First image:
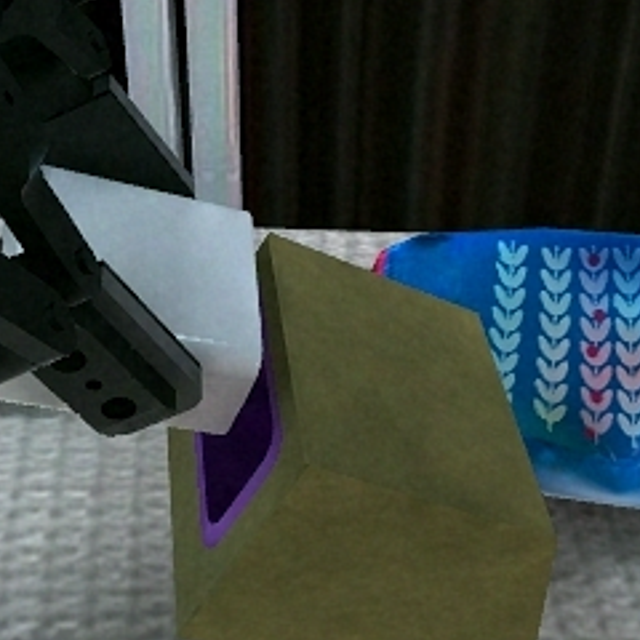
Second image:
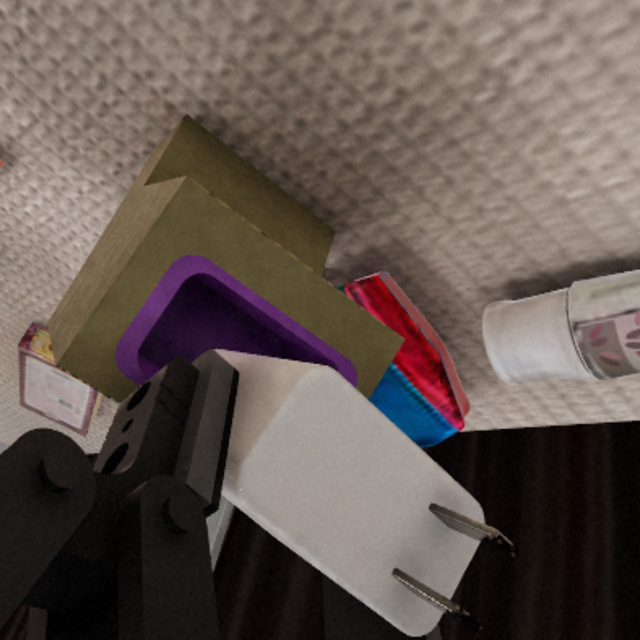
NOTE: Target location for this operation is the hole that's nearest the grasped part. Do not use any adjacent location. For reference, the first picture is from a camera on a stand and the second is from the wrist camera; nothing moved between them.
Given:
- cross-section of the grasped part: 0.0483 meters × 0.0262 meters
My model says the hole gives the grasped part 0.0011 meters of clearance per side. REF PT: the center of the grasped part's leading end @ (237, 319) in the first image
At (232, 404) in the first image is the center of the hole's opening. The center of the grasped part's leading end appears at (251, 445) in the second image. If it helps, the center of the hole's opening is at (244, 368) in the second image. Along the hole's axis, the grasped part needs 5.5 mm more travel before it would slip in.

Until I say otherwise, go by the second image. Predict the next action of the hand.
Swing the grasped part's back end 5 deg to the left and 8 deg toward the bottom of the picture, pivoting on its leading end. Roll it 7 deg anticlockwise, as seen from its back end. Move the grasped part 18 mm toward the top of the picture. Then slide it straight in.

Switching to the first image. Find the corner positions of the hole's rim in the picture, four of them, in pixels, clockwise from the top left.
(253, 285), (276, 443), (208, 535), (195, 371)

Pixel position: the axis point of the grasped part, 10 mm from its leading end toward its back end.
(192, 311)

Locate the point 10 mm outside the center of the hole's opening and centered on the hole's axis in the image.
(190, 391)

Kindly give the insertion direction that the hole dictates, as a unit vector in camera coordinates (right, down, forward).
[0.82, 0.34, 0.47]

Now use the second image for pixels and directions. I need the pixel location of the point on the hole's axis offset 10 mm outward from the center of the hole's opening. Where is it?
(258, 378)

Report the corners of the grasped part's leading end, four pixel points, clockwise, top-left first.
(212, 339), (347, 458), (290, 549), (142, 430)

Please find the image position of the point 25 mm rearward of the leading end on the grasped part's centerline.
(302, 469)

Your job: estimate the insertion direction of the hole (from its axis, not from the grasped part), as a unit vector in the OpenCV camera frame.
[-0.30, -0.05, 0.95]

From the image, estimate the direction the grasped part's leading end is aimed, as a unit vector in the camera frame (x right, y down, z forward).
[-0.38, 0.09, 0.92]

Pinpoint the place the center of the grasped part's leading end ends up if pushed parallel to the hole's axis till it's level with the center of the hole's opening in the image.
(243, 437)

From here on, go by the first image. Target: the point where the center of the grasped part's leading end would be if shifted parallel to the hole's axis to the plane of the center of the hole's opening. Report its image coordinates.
(259, 327)

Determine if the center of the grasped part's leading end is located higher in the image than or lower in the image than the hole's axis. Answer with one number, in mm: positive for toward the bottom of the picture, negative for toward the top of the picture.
-18

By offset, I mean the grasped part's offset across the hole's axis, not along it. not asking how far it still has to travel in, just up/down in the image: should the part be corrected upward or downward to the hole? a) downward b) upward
a
